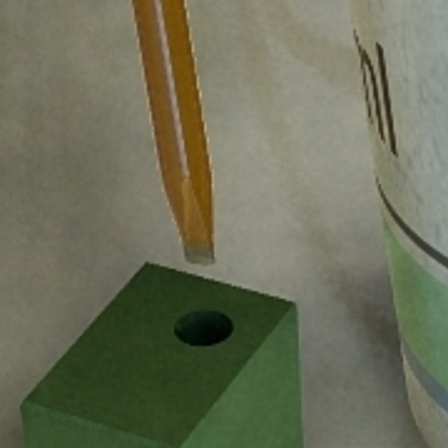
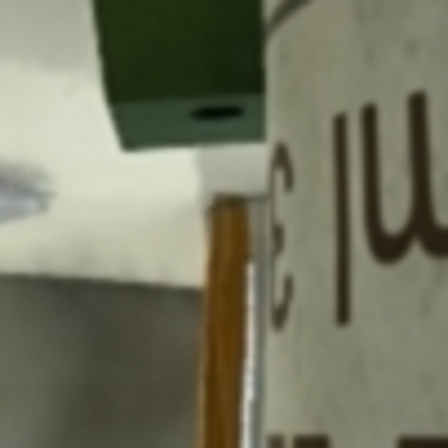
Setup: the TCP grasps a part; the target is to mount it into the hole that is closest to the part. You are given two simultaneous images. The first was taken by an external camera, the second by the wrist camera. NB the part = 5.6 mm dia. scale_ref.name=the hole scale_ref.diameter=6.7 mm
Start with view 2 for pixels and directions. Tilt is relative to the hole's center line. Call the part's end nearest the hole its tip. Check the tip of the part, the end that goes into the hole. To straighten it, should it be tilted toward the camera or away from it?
Toward the camera
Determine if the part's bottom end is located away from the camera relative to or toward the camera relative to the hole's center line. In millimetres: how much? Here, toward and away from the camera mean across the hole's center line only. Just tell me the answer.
1 mm away
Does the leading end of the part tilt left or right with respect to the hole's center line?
Right
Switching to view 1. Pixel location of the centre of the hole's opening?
[203, 328]
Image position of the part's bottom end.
[200, 260]
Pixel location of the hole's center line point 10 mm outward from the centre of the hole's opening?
[198, 256]
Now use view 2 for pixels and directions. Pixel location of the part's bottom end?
[230, 193]
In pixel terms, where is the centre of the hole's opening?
[217, 113]
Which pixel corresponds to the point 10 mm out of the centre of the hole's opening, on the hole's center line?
[226, 194]
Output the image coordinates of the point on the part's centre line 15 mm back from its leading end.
[227, 317]
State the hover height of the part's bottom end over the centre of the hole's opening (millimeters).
10
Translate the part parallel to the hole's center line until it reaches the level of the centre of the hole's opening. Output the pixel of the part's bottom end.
[221, 113]
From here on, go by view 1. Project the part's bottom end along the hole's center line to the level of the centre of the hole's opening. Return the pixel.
[205, 331]
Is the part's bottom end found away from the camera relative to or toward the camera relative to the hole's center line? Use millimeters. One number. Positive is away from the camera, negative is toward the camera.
-1
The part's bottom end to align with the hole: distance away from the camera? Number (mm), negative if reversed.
1
